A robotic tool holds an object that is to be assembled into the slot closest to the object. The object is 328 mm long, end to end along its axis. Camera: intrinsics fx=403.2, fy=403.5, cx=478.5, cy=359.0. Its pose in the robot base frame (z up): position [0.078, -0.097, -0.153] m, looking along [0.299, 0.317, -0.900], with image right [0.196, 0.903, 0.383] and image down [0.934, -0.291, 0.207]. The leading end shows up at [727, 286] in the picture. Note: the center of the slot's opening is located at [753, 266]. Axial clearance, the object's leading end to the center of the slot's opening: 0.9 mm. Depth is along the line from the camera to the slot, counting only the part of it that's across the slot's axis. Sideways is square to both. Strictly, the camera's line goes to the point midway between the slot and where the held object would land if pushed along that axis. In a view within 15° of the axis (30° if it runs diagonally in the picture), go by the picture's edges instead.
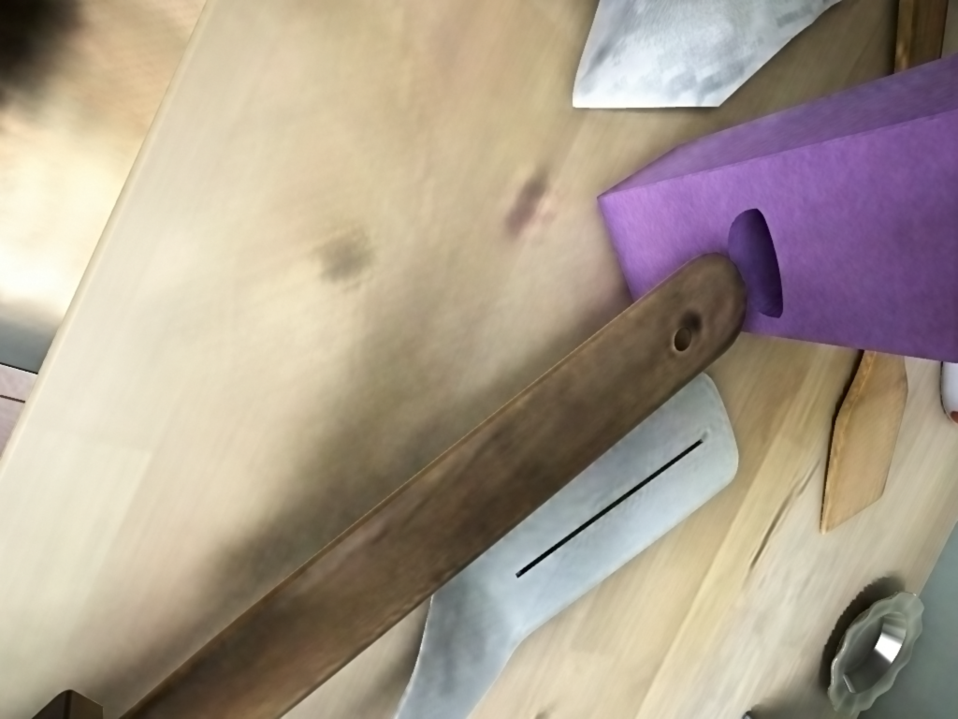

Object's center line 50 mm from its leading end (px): [591, 394]
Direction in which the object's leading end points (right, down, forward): [0.79, -0.56, 0.24]
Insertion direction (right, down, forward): [0.80, -0.56, 0.21]
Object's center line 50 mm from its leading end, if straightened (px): [588, 393]
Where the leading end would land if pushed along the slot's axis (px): [730, 284]
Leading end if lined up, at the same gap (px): [751, 268]
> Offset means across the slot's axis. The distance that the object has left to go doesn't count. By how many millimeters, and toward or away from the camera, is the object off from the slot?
9.3 mm away from the camera.
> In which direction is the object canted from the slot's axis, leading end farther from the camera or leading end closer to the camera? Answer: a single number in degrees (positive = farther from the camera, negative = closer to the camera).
1
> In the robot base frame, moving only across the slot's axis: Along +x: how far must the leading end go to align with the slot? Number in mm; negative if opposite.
-5.2
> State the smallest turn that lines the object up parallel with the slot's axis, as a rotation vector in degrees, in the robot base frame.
[1, 0, 0]
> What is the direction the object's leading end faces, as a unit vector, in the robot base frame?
[-0.30, 0.95, -0.02]
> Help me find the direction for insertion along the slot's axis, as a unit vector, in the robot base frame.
[-0.30, 0.95, 0.00]
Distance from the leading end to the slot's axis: 9.3 mm
